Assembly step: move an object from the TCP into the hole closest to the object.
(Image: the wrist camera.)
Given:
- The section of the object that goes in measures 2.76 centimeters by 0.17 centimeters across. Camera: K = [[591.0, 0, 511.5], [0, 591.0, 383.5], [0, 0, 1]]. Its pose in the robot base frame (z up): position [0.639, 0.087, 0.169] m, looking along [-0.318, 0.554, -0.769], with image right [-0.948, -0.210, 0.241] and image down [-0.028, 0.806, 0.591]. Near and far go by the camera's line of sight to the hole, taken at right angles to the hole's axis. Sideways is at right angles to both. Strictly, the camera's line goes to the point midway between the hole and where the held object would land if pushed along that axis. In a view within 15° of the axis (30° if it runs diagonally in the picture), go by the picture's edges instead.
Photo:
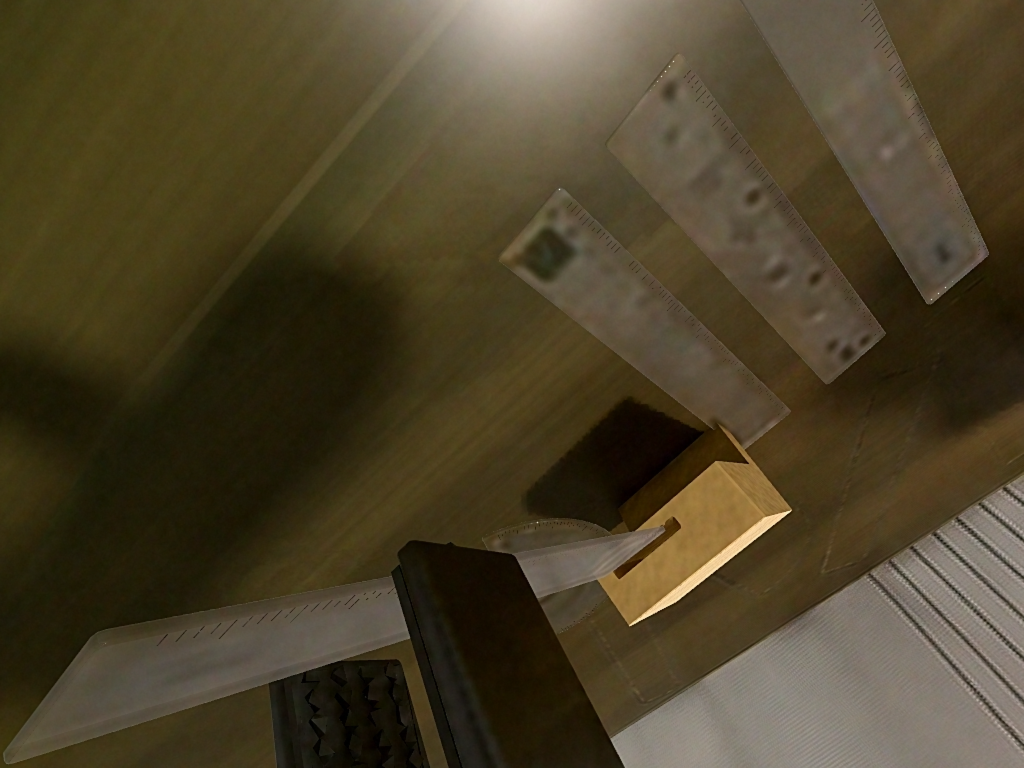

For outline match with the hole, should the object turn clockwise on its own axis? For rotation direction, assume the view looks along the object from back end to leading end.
no

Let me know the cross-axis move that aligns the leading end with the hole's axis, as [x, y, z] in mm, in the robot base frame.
[1.2, 1.3, -0.8]

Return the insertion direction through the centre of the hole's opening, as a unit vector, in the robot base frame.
[-0.79, 0.45, -0.42]

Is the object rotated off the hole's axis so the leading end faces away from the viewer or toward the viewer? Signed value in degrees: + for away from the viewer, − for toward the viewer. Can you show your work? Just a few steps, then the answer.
If it were straight, the object would be seen about 23° from end-on
It's seen about 24° from end-on
Its back end leans 24 - 23 = 1° away from the viewer, so its leading end points toward the viewer
=> -1

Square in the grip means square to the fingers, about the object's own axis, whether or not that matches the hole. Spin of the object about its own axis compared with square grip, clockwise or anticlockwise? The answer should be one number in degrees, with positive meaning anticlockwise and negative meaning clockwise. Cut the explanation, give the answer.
-1

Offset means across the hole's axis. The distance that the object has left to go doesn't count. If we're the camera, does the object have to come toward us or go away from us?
away from us

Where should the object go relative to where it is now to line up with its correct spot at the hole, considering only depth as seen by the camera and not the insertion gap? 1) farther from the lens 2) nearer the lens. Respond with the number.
1

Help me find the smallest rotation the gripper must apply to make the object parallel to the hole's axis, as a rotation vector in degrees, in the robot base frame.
[0, -1, -1]

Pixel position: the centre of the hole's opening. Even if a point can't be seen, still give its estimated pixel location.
(645, 548)

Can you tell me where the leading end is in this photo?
(634, 551)

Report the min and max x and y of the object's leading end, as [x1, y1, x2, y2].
[604, 526, 666, 576]

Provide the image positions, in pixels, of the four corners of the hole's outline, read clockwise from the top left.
(610, 568), (672, 515), (682, 526), (619, 580)

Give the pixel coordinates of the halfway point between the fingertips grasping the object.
(395, 618)

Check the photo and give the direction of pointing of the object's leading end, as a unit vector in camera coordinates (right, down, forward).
[0.57, 0.13, 0.81]

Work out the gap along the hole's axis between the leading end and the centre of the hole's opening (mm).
14.9 mm

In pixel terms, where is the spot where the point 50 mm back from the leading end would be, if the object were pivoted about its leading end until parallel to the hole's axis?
(560, 571)

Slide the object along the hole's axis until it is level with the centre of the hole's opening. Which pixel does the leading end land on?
(650, 547)

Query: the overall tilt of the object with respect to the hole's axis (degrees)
1°
